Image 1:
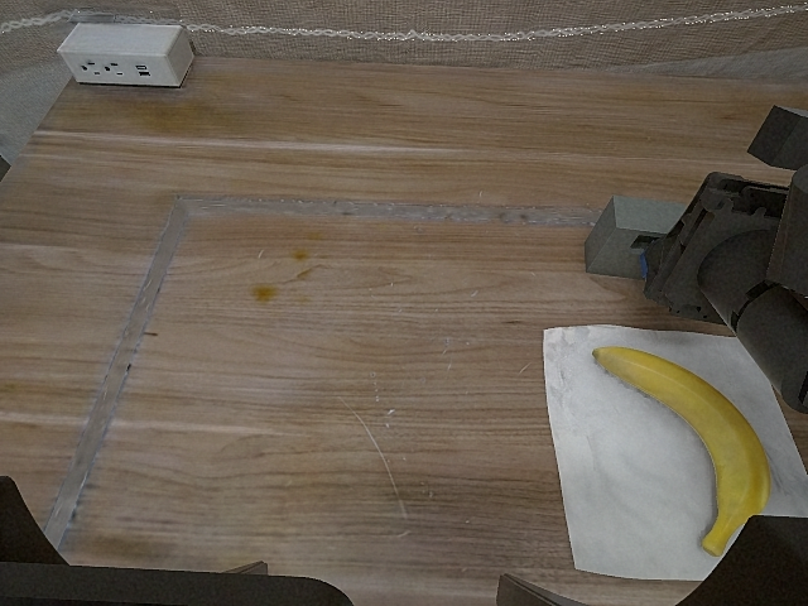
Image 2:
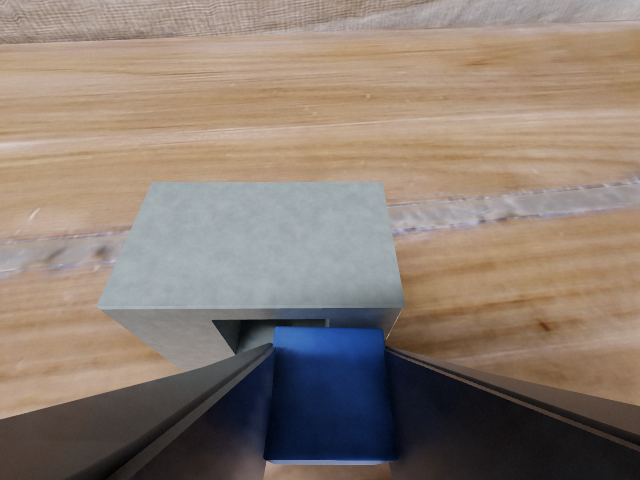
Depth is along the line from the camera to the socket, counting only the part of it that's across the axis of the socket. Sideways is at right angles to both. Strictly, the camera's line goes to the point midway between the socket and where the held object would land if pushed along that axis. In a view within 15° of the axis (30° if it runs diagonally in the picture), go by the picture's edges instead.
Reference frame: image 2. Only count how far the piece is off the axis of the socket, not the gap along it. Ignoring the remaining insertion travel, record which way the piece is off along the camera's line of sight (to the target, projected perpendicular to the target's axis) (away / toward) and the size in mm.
Away, 1.3 mm
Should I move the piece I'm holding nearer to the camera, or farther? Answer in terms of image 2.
I should move it nearer.
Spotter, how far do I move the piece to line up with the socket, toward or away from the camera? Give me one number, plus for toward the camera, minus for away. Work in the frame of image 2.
+1.3 mm
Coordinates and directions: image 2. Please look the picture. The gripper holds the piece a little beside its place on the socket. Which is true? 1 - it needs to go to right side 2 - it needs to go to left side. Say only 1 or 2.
2
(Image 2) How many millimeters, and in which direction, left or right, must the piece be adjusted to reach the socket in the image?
13.1 mm, left
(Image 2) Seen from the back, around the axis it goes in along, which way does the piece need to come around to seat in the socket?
Counterclockwise
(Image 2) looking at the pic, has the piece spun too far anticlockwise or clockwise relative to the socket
clockwise
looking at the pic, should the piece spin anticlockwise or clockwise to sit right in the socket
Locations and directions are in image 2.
anticlockwise
